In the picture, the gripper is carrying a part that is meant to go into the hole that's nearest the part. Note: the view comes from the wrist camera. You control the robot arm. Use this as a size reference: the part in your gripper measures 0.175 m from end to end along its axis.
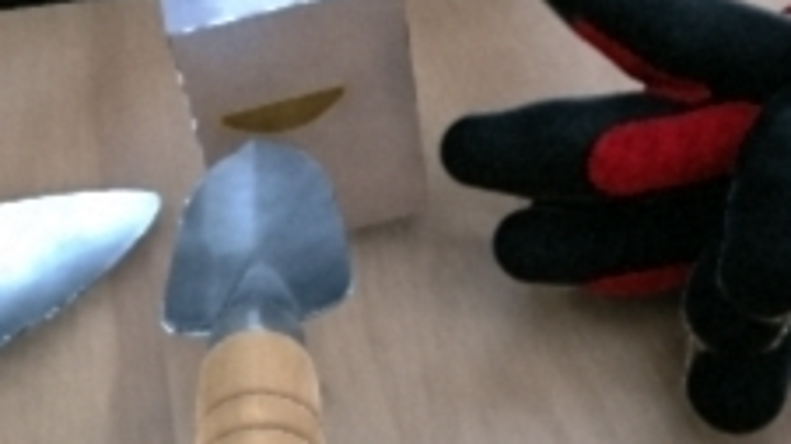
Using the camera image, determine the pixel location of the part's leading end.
(255, 139)
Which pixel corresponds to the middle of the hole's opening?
(285, 115)
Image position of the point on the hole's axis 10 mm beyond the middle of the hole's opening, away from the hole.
(292, 141)
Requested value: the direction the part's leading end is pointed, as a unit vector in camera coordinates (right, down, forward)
[0.00, -0.51, 0.86]
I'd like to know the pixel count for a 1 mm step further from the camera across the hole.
3.6
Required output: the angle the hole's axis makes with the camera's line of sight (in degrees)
35
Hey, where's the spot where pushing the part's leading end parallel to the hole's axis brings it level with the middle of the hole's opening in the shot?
(243, 93)
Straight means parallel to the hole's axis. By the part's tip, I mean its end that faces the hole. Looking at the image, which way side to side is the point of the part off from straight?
Right
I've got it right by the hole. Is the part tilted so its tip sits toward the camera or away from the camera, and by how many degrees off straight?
Tip away from the camera, 11°
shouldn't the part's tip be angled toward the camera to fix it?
yes
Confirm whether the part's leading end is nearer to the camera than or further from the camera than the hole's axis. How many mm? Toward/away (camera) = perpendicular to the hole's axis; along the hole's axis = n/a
8.9 mm nearer
